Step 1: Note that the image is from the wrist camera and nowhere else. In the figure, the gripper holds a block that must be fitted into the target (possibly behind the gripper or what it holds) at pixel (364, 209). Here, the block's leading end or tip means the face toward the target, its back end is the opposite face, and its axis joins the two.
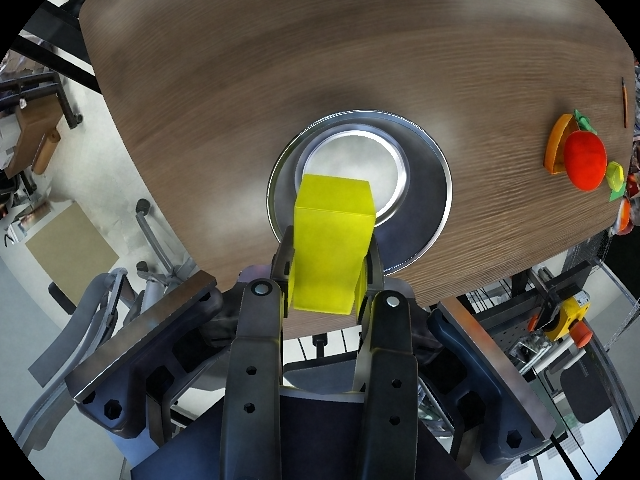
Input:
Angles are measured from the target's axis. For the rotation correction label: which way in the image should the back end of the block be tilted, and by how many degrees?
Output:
Right, 6°

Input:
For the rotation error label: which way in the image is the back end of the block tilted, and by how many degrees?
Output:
Left, 6°
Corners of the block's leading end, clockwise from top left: (304, 172), (369, 180), (349, 274), (299, 268)
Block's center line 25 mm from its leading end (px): (327, 264)
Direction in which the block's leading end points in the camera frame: [0.07, -0.61, 0.79]

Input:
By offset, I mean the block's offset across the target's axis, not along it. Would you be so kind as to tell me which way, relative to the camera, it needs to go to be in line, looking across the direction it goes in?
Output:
Away from the camera

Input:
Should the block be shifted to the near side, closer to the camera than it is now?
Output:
No
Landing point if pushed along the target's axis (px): (327, 207)
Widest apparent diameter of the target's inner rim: 180 px
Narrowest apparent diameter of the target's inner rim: 161 px

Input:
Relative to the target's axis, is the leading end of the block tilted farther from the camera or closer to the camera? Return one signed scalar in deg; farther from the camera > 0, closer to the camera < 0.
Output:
-2

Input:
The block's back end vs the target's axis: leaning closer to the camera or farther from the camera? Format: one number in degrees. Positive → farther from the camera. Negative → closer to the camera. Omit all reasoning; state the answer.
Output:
2
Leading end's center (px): (330, 230)
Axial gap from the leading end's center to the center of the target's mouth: 25 mm
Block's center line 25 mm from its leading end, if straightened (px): (333, 261)
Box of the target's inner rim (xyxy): [271, 114, 448, 278]
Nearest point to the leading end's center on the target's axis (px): (373, 232)
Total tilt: 7°
